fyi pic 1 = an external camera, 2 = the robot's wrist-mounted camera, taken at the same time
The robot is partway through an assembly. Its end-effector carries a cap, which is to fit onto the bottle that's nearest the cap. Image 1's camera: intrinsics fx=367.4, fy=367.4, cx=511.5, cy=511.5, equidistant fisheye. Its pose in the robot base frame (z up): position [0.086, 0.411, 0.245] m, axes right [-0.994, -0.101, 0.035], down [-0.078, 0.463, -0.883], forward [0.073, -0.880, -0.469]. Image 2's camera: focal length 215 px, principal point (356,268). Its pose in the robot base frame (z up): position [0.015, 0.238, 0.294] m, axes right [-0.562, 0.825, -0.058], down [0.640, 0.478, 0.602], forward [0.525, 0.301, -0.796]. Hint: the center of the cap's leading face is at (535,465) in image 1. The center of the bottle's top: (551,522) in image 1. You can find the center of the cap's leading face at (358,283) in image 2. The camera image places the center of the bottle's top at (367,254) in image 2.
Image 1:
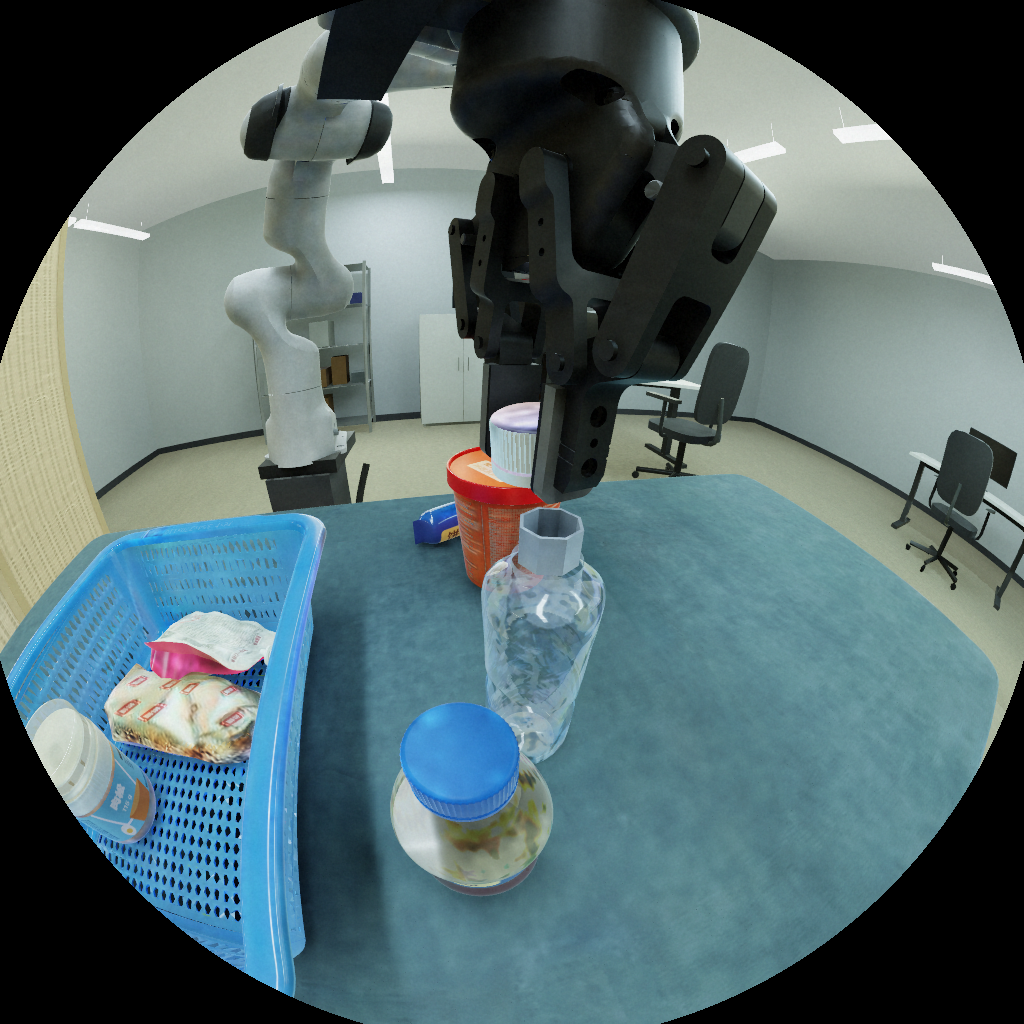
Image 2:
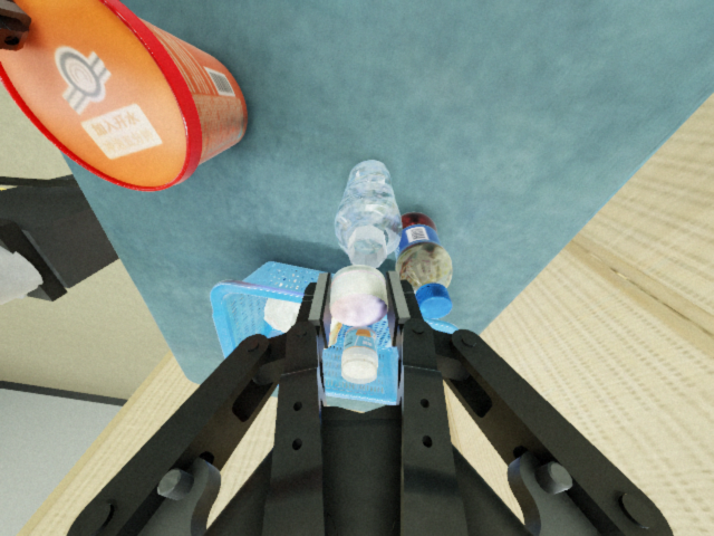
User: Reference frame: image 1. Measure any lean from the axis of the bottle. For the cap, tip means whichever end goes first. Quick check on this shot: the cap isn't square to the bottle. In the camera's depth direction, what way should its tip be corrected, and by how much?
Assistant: Toward the camera, 8°

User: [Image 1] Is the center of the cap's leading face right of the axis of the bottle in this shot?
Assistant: no

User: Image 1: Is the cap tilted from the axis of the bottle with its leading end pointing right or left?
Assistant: right

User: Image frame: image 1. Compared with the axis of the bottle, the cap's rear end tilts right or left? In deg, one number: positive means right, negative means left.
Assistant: -4
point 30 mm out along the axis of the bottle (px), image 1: (558,450)
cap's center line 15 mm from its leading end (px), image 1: (534,428)
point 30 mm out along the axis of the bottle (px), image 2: (366,283)
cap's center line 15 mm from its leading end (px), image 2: (358,304)
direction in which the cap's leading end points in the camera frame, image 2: [-0.02, -0.70, 0.71]
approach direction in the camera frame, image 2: [0.06, -0.60, 0.80]
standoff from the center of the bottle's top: 2.31 cm
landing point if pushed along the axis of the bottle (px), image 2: (360,261)
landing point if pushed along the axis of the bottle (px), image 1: (531,520)

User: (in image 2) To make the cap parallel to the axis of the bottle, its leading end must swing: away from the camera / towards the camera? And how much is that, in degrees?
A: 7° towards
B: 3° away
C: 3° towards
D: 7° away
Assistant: D

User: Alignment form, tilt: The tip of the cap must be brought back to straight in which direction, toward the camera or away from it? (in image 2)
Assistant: The tip must be brought back 7° away from the camera.

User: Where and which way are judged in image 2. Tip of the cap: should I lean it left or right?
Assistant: Right.

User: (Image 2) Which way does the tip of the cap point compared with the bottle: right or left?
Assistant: Left
